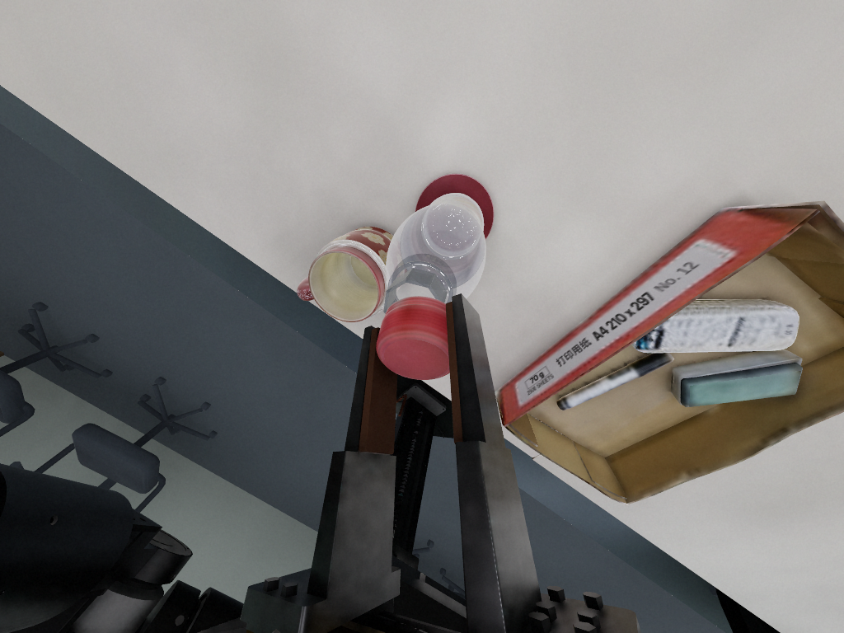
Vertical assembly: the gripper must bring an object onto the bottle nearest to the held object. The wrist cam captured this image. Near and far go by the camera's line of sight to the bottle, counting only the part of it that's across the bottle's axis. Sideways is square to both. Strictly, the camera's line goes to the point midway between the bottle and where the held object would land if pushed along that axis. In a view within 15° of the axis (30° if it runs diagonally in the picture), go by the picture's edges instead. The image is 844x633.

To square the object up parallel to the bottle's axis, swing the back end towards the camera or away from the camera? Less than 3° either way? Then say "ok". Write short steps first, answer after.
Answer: Leading end at x=422, y=324
10 mm back along its center line: x=419, y=343
If it were straight, that would be at x=417, y=337
The difference has a component of 5.2 px away from the camera
At about 2.12 px/mm, that's 5.2 / 2.12 = 2.5 mm
Its back end leans asin(2.5 / 10) = 14° that way, so its leading end points towards the camera
Final answer: Towards

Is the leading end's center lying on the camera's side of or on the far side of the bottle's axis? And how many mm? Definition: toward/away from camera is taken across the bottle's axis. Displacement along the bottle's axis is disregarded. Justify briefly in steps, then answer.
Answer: Leading end at x=422, y=324, bottle at x=412, y=308
Gap along the axis ≈ 5.6 mm
Pushed straight on, it lands at x=425, y=318
Its miss has a component of 3.6 px away from the camera
Scale that way ≈ 2.0 px/mm
Offset = 3.6 / 2.0 = 1.8 mm
Final answer: 1.8 mm to the far side

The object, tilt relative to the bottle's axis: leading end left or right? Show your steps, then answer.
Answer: Leading end at x=422, y=324
10 mm back along its center line: x=419, y=343
If it were straight, that would be at x=417, y=337
The difference has a component of 3.9 px right
At about 2.59 px/mm, that's 3.9 / 2.59 = 1.5 mm
Its back end leans asin(1.5 / 10) = 9° that way, so its leading end points left
Final answer: Left
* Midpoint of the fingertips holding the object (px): x=419, y=323
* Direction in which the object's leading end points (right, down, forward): [0.13, -0.71, 0.70]
